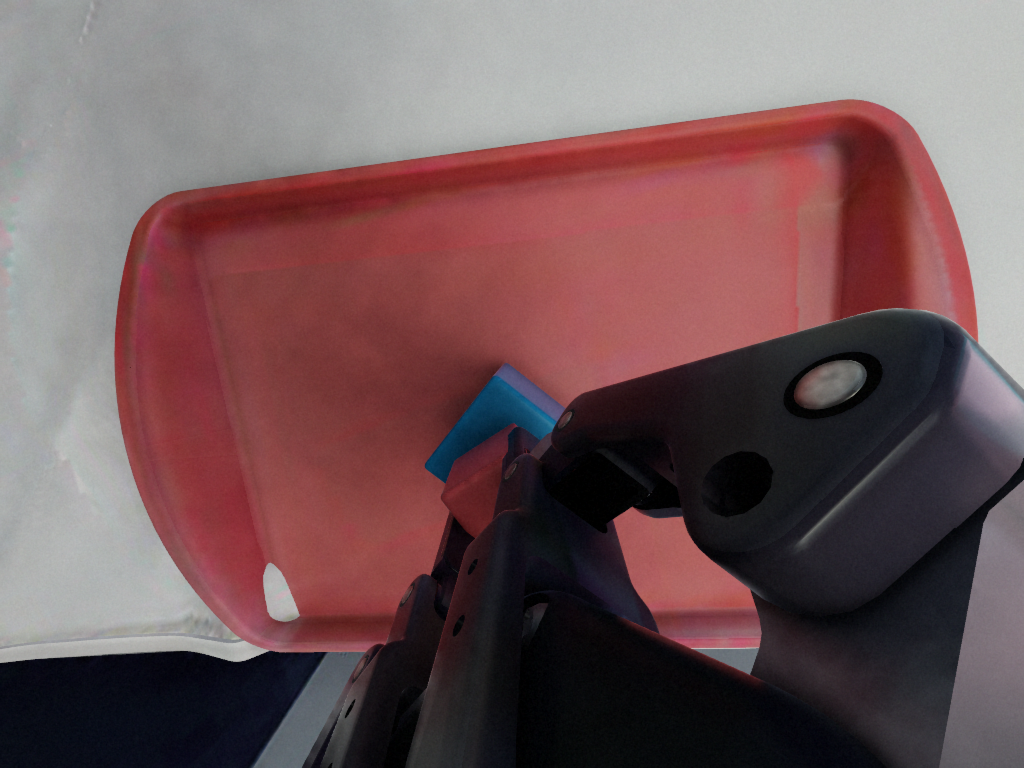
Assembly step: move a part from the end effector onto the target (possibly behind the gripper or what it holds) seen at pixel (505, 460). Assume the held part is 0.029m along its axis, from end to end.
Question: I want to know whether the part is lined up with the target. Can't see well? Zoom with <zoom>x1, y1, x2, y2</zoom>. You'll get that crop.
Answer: <zoom>340, 220, 690, 570</zoom>
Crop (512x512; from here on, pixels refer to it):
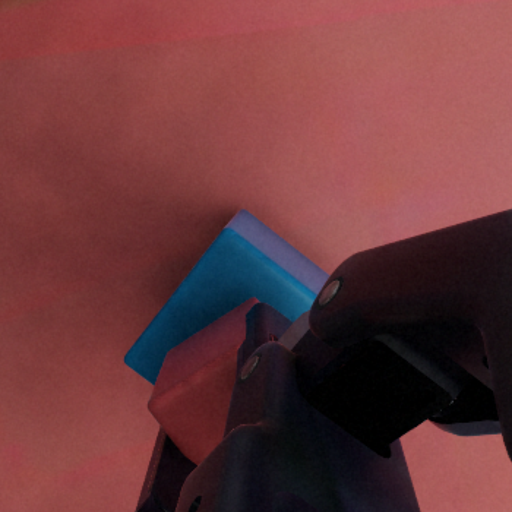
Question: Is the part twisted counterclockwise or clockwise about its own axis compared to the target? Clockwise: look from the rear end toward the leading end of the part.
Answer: Clockwise
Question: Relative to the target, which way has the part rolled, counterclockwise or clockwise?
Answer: Clockwise
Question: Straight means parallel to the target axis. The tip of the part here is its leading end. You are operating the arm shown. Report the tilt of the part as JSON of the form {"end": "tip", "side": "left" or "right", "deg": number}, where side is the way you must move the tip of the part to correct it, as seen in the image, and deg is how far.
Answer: {"end": "tip", "side": "right", "deg": 5}
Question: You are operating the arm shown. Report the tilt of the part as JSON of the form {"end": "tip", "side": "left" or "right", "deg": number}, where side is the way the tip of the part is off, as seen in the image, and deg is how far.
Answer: {"end": "tip", "side": "left", "deg": 5}
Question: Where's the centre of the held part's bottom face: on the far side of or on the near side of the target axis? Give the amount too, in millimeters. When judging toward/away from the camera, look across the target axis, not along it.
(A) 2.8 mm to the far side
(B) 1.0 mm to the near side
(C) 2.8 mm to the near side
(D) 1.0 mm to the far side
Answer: A
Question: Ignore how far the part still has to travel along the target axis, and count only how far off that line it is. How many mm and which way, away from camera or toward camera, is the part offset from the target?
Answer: 2.8 mm away from the camera.
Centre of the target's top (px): (242, 351)
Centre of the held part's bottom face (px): (240, 365)
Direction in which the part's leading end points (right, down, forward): [-0.01, -0.19, 0.98]
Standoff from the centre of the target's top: 2.6 mm
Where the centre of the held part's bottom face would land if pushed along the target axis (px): (241, 361)
